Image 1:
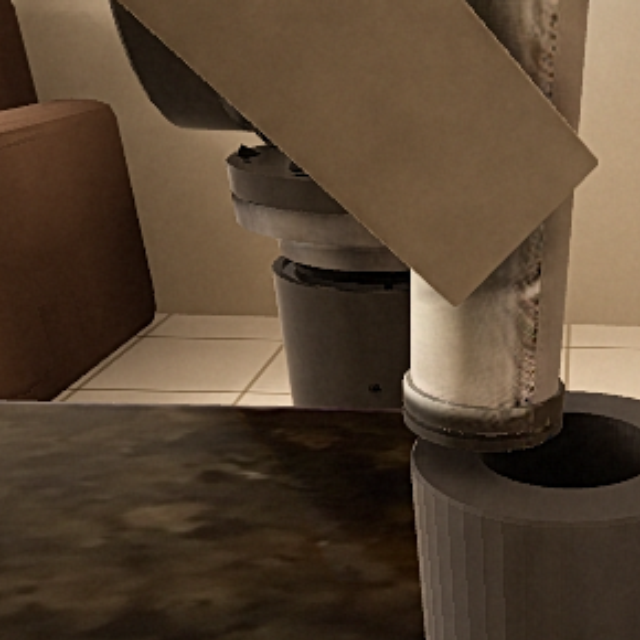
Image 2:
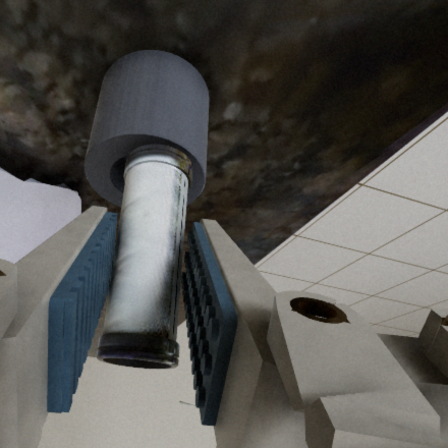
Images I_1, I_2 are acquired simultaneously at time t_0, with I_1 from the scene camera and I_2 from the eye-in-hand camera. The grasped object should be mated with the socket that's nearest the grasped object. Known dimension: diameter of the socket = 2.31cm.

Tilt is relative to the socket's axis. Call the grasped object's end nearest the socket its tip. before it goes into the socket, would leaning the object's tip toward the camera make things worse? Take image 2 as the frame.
yes
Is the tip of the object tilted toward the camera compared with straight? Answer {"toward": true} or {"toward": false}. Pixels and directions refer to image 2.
{"toward": true}
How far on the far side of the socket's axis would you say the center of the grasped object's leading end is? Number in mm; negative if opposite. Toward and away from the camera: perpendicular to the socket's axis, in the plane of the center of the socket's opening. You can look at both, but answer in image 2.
-10
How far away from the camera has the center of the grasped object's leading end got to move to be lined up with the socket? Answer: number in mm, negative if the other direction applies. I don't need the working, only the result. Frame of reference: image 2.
10
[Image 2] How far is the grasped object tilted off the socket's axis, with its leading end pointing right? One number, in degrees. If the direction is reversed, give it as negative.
0
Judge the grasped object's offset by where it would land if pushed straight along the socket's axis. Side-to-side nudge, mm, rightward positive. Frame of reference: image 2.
-4 mm
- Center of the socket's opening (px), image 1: [568, 447]
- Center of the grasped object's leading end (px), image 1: [484, 421]
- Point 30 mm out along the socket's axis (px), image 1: [570, 205]
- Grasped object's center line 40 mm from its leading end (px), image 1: [497, 79]
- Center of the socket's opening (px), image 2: [144, 179]
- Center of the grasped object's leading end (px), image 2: [159, 165]
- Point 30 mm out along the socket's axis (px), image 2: [134, 260]
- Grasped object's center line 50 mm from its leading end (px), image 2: [141, 329]
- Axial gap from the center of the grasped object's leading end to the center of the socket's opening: 2 mm
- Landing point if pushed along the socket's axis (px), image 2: [160, 159]
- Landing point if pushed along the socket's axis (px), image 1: [485, 439]
